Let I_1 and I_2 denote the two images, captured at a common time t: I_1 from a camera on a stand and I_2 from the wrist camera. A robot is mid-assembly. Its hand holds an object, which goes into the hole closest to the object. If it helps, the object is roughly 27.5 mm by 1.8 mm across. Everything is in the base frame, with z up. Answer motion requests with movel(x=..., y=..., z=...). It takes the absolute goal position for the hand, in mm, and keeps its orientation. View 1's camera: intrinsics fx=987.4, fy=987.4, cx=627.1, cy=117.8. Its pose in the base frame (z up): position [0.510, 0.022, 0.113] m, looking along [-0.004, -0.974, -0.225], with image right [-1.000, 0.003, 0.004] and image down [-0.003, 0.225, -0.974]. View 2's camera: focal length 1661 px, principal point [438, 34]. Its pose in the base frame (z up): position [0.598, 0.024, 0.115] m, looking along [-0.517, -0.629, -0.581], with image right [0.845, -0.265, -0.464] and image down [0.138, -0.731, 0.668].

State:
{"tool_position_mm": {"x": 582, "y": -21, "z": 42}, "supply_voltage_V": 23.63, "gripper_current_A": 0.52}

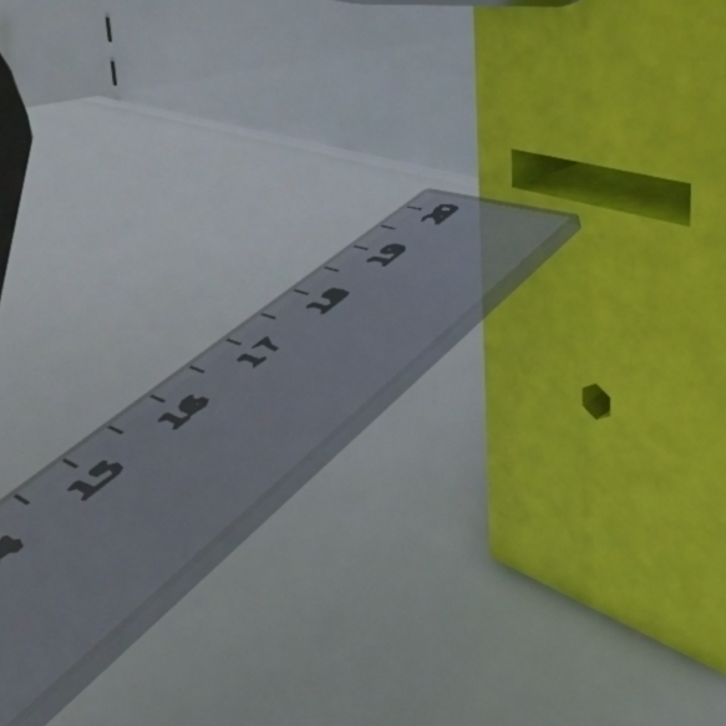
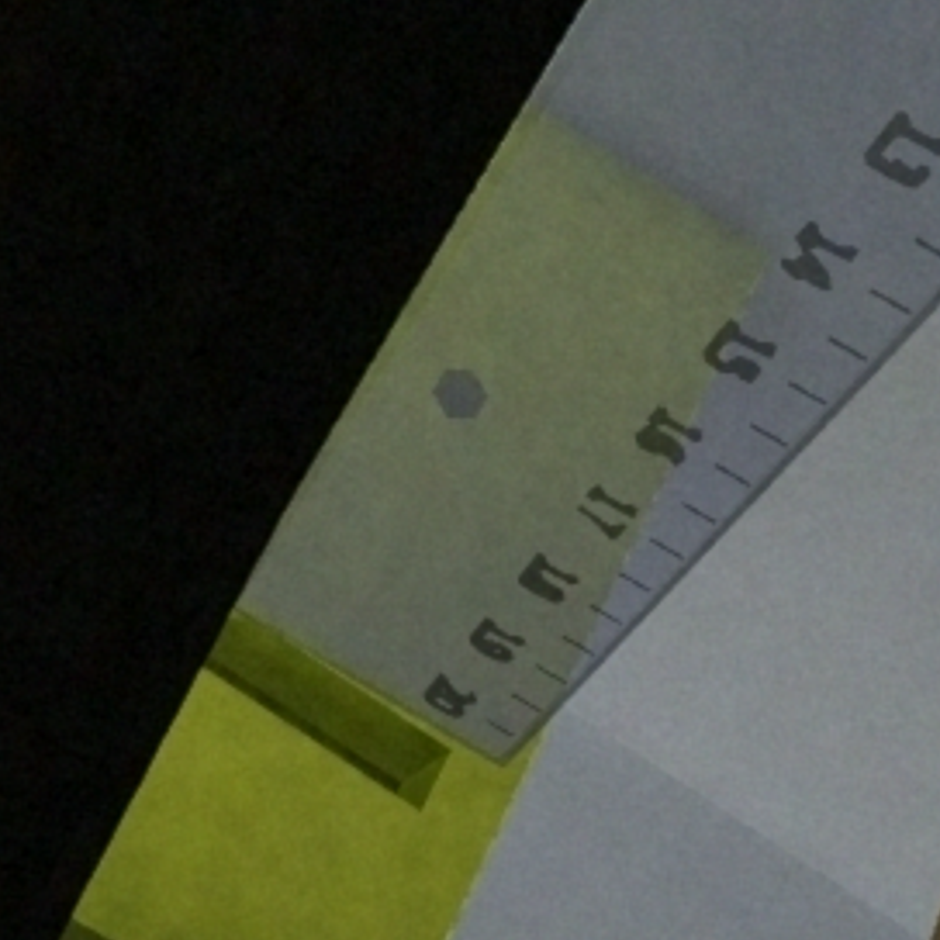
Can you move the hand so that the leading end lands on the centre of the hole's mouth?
movel(x=570, y=-31, z=42)
